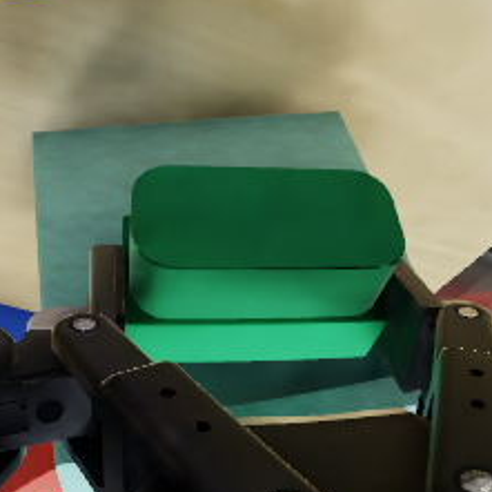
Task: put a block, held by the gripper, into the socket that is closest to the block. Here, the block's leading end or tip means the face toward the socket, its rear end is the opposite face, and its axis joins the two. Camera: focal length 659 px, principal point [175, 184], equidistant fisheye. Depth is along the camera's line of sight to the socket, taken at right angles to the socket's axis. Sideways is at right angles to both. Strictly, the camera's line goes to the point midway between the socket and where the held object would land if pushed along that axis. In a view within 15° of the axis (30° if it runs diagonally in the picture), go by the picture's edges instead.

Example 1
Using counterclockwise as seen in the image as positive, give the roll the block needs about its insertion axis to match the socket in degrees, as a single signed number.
7.6
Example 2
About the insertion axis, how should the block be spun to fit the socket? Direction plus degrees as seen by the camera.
CCW 7.6°
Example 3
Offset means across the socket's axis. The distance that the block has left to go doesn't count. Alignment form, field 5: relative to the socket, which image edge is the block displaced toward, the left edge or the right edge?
Left edge
